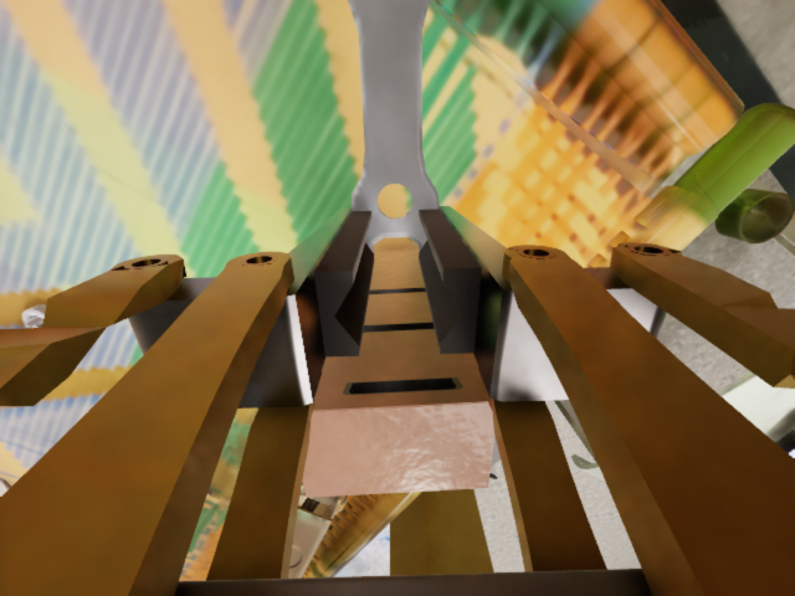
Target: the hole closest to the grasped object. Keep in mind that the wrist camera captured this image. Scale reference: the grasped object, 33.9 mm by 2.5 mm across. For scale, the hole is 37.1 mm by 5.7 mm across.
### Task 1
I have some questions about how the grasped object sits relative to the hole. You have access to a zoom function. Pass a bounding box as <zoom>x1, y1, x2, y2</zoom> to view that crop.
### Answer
<zoom>190, 0, 620, 430</zoom>
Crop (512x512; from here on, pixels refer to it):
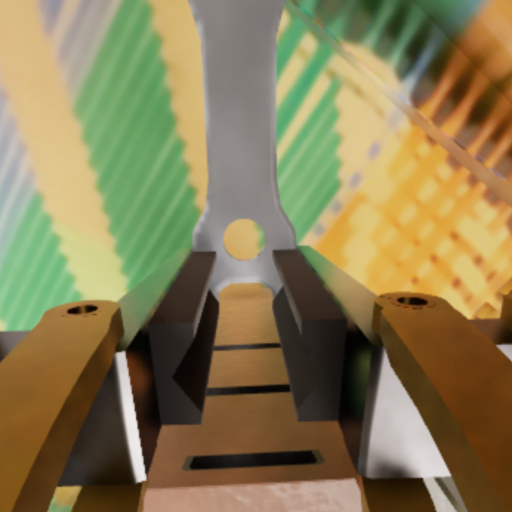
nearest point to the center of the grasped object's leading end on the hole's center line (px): (245, 310)
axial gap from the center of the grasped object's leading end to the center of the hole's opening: 32.0 mm
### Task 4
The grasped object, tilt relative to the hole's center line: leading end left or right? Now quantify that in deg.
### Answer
left, 1°
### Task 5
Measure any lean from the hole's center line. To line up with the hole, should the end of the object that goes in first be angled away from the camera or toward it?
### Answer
toward
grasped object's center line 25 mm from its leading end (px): (244, 238)
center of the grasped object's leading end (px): (246, 311)
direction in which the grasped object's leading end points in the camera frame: [0.03, 0.86, 0.50]
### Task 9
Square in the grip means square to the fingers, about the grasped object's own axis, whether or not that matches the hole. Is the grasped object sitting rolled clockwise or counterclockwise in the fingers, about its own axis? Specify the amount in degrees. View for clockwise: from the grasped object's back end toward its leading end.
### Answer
clockwise, 1°
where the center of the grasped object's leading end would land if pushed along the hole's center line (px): (249, 390)
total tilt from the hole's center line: 4°
